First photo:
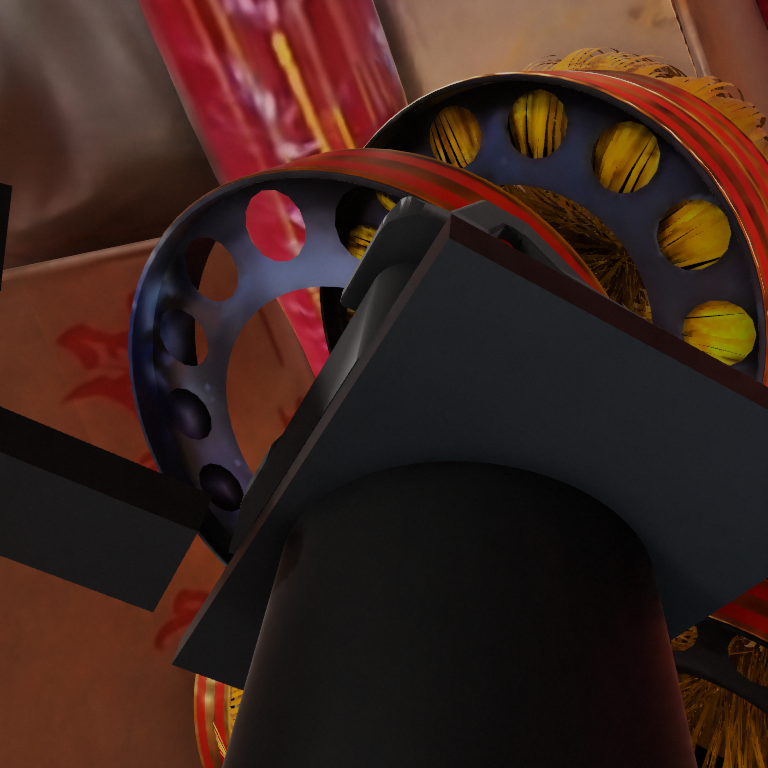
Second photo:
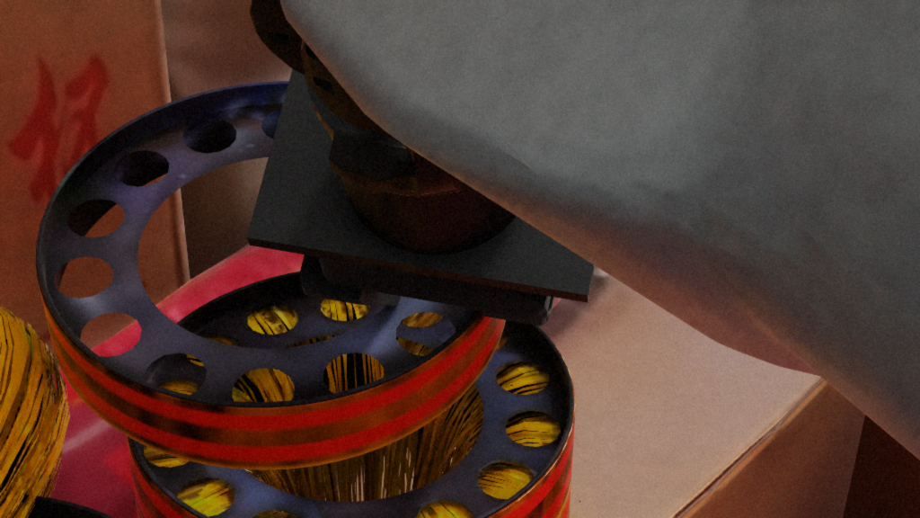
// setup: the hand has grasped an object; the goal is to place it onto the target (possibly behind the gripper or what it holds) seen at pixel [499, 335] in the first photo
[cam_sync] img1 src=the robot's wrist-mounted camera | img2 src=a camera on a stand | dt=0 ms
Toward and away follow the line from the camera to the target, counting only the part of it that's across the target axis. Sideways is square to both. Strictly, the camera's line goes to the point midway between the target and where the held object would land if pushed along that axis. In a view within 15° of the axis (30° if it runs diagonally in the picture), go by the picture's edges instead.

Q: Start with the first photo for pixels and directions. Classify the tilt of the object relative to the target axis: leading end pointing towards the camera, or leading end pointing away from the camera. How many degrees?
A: 5 degrees away

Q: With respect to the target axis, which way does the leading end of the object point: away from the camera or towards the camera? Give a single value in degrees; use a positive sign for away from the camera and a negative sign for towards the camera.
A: 5

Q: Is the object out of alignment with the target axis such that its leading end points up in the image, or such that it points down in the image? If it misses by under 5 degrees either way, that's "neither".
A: Up

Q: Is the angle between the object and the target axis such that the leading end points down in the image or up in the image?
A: Up

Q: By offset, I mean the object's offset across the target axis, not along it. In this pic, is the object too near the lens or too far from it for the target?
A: Too far
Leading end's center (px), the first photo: (386, 406)
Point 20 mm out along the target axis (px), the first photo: (469, 352)
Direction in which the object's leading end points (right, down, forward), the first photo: [0.46, -0.42, 0.78]
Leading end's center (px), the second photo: (280, 291)
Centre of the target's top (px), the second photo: (351, 391)
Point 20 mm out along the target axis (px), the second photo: (349, 348)
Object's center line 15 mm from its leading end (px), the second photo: (278, 261)
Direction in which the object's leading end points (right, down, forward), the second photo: [-0.01, 0.72, 0.70]
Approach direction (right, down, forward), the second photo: [-0.01, 0.83, 0.56]
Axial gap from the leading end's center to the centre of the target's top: 36 mm
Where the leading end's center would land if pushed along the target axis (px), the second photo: (286, 370)
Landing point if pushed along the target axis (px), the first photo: (445, 372)
